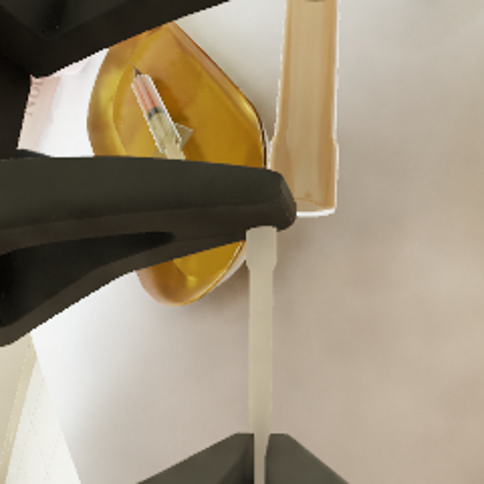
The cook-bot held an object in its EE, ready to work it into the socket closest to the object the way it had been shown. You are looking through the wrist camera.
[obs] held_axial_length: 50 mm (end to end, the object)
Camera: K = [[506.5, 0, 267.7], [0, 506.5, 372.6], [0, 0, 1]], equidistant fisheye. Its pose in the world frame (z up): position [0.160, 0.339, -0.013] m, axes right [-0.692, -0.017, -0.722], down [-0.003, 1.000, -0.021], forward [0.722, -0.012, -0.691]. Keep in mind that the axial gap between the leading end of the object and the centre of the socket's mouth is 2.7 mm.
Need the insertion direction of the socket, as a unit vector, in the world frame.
[-0.07, -1.00, 0.06]
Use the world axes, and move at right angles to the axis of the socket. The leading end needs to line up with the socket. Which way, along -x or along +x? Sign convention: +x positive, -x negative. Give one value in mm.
-4
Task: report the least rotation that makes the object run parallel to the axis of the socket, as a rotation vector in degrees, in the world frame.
[8, 0, 7]
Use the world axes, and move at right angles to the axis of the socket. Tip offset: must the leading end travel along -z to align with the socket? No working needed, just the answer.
Yes
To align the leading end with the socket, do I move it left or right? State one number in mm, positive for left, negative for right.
-5
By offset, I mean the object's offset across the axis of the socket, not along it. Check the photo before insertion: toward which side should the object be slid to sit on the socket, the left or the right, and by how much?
The right, 5 mm
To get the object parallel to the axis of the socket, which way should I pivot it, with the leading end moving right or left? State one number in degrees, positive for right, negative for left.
1
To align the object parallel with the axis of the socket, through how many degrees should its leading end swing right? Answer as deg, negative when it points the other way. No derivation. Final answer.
1
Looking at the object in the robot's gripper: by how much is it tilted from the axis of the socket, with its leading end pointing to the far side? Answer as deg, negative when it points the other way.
-10
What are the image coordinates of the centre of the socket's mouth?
[300, 206]
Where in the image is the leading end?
[261, 225]
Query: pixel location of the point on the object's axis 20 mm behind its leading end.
[260, 373]
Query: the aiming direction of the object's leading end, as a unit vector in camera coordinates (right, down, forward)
[0.01, -0.97, -0.25]
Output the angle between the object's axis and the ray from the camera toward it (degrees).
88
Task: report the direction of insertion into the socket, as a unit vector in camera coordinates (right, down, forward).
[0.03, -1.00, -0.08]
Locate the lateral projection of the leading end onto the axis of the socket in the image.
[300, 225]
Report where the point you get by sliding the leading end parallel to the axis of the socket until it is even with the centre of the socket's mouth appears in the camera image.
[262, 205]
